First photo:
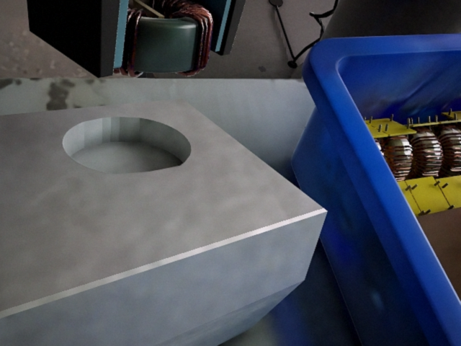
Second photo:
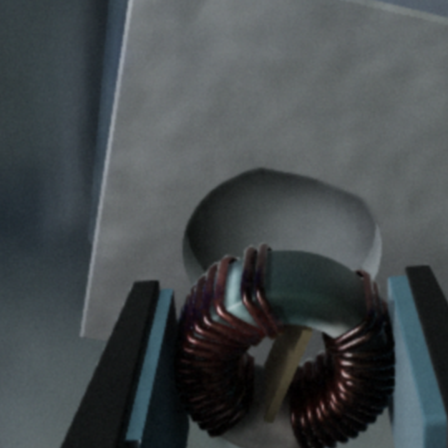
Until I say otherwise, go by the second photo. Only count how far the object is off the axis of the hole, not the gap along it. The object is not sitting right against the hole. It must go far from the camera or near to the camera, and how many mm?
Far from the camera, by 5.5 mm.
